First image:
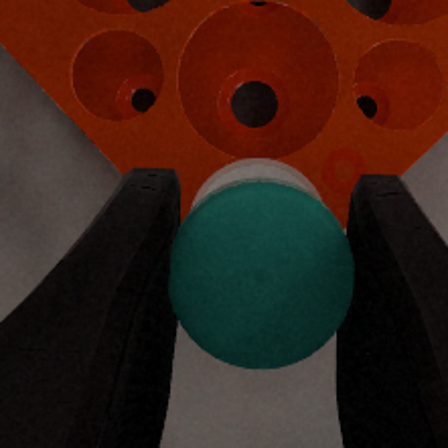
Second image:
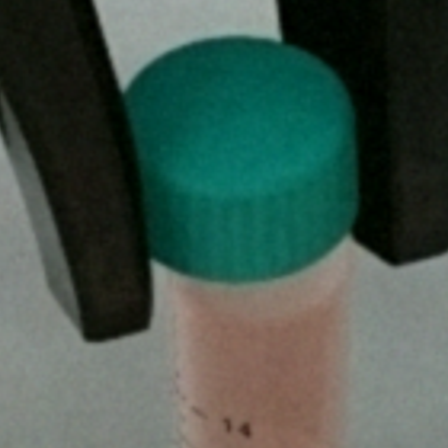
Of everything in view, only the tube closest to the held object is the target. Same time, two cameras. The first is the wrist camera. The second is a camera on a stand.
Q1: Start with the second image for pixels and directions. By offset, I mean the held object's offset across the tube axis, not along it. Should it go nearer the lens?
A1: Yes
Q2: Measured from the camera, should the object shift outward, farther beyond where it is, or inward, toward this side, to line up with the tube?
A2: Inward
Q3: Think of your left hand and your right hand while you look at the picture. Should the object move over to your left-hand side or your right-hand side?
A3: It should move over to the right-hand side.
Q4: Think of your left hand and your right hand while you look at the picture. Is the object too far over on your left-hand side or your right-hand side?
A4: It's too far over on the left-hand side.
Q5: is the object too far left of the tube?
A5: yes
